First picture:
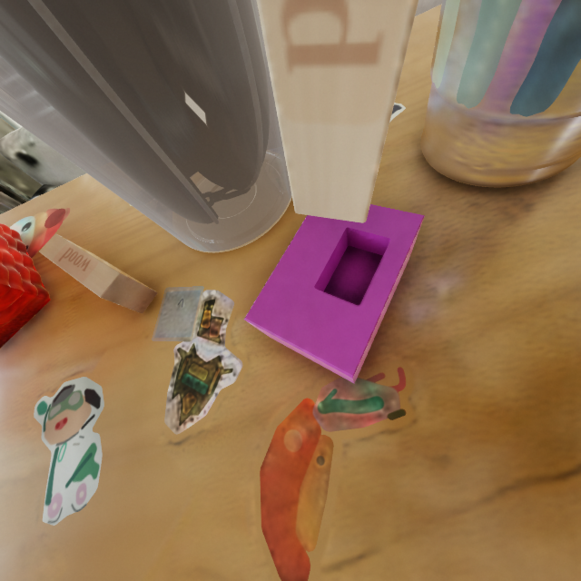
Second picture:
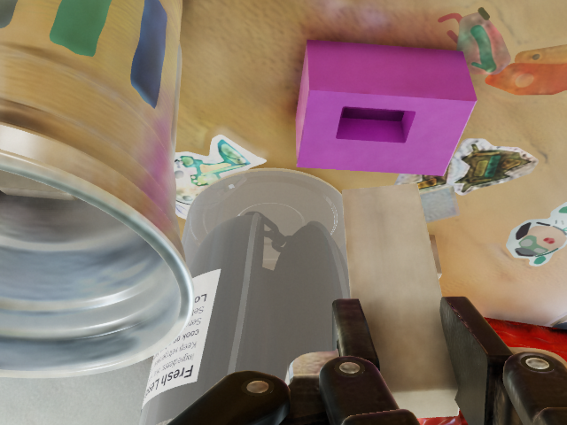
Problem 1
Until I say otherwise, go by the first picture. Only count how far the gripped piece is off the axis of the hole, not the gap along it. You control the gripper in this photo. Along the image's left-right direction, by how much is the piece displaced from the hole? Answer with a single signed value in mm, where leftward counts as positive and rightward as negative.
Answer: +1.2 mm
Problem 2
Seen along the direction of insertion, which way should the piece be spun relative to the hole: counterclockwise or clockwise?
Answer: It should be spun clockwise.
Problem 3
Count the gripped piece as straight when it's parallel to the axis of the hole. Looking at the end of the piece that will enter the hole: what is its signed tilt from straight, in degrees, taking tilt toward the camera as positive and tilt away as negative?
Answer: -2°
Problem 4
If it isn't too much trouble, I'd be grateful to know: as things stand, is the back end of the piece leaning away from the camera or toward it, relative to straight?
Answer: Toward
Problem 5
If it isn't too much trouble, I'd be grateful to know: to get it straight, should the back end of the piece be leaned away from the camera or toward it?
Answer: Away
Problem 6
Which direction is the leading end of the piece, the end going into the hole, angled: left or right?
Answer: left
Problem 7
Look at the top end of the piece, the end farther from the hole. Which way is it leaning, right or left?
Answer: Right
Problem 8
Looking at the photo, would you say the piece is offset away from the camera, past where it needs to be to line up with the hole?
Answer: Yes
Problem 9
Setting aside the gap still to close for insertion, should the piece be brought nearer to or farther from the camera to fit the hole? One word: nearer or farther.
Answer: nearer
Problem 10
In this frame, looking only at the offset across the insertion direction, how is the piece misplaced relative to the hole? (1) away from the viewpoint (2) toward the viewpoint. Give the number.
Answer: 1
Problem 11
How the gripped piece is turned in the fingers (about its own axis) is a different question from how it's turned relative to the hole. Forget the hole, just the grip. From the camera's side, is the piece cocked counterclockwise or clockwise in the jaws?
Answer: counterclockwise
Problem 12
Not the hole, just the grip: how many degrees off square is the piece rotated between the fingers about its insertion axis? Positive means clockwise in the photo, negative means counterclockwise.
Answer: -7°
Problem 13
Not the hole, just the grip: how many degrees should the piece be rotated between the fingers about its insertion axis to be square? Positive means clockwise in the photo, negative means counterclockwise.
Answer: 7°
